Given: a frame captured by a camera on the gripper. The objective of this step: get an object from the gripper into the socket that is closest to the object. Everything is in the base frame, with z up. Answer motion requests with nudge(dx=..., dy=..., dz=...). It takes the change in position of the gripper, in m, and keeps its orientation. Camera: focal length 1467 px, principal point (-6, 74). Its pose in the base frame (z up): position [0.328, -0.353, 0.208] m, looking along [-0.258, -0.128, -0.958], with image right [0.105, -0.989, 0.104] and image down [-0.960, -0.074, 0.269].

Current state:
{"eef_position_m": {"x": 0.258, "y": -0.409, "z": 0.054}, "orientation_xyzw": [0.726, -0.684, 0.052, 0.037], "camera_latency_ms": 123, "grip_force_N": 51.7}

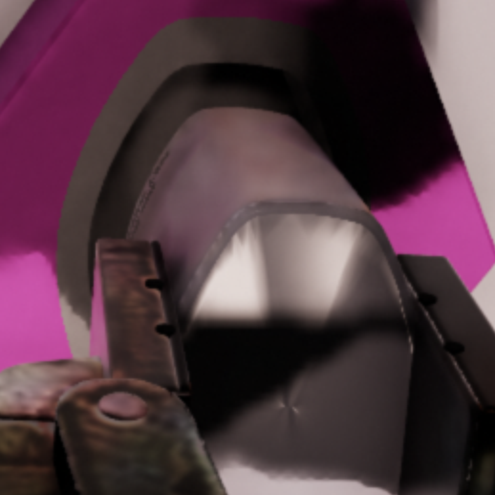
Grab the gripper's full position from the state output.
{"x": 0.258, "y": -0.409, "z": 0.054}
